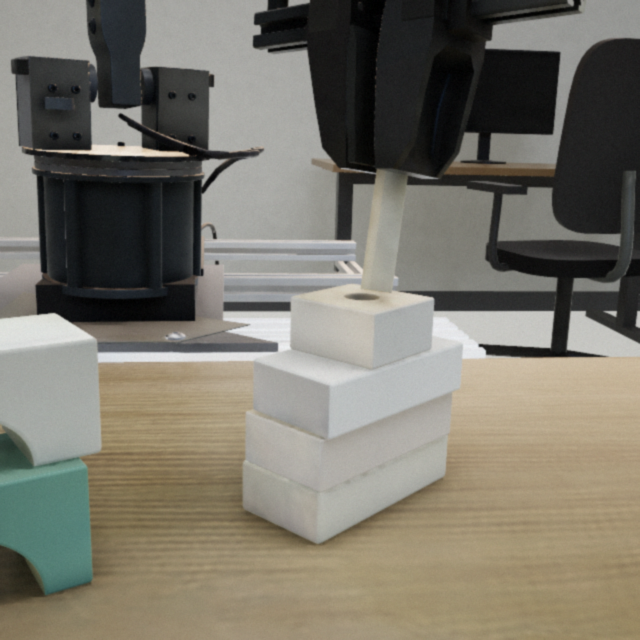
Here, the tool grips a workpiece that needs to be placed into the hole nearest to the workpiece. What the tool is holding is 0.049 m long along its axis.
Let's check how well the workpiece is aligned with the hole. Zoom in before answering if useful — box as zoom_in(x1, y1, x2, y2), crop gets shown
zoom_in(260, 140, 430, 310)
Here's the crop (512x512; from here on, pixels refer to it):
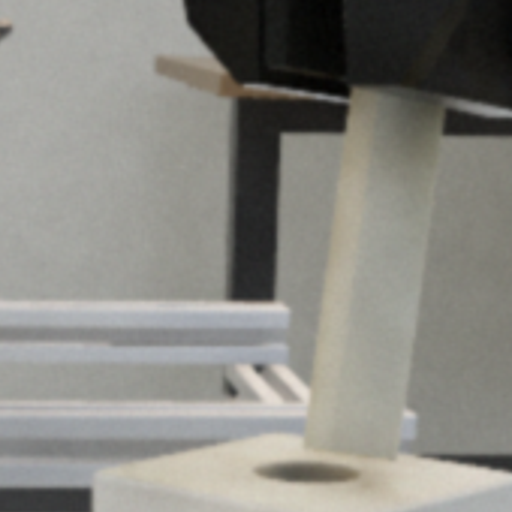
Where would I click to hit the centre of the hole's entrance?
(307, 471)
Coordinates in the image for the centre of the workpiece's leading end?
(349, 454)
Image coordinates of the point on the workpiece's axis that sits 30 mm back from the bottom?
(394, 129)
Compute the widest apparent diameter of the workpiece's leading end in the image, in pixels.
95 px
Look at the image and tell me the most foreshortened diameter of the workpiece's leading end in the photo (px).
2 px
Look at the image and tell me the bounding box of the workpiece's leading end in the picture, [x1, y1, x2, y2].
[302, 448, 396, 461]
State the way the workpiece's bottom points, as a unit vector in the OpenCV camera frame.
[-0.13, 0.99, 0.03]
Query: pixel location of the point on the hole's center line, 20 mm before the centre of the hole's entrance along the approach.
(315, 257)
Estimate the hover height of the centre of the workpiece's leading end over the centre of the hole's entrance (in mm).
2.4 mm
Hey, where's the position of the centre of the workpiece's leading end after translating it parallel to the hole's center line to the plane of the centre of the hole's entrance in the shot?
(348, 479)
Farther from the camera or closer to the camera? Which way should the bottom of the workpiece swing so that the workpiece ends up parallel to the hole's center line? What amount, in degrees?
farther, 11.8°
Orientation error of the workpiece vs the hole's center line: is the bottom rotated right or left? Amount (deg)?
left, 5.5°
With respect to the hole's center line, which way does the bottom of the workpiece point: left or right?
left
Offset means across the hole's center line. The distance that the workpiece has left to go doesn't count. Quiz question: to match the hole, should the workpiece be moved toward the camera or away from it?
Away from it
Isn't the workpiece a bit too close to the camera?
Yes
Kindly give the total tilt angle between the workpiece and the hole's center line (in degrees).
13.1°
